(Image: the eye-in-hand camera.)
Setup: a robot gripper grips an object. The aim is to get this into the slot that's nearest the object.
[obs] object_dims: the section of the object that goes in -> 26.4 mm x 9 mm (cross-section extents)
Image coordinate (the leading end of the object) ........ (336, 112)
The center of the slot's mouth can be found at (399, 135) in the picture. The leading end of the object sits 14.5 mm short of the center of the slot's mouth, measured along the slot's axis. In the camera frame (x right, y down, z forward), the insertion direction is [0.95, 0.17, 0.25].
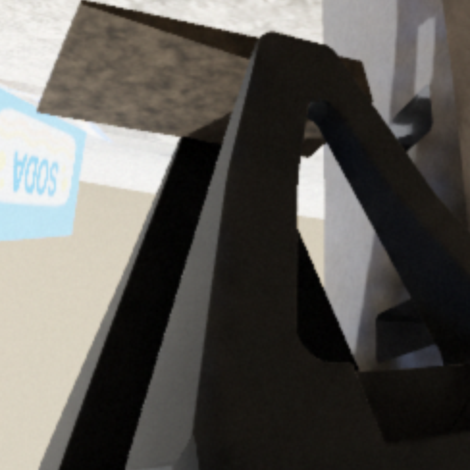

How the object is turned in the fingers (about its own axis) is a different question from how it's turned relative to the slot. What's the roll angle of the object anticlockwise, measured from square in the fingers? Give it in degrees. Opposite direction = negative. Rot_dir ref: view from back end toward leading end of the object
0
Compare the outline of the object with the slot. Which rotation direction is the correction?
Clockwise
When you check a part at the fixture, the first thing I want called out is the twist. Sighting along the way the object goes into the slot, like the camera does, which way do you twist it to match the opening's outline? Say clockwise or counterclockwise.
clockwise
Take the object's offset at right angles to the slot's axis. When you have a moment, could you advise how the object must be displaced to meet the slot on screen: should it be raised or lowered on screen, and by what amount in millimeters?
Lowered, 2.3 mm
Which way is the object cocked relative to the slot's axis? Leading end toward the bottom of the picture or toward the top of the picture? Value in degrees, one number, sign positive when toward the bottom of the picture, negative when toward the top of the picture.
0
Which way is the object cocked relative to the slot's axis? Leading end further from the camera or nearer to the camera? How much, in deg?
Further, 13°
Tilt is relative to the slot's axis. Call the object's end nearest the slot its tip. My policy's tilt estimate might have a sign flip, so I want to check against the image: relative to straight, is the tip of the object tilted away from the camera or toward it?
The tip is tilted away from the camera.
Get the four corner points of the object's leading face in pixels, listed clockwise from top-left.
(302, 121), (366, 61), (374, 101), (308, 158)
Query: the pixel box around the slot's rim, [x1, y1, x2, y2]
[370, 81, 433, 182]
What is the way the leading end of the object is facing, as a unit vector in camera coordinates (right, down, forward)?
[0.88, 0.15, 0.46]
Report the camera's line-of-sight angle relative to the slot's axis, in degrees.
65°
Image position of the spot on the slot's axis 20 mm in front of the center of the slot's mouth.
(309, 119)
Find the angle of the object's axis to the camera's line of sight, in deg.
58°
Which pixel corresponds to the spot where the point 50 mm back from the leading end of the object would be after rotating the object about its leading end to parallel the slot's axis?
(87, 66)
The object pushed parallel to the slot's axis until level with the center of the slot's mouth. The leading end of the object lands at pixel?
(400, 124)
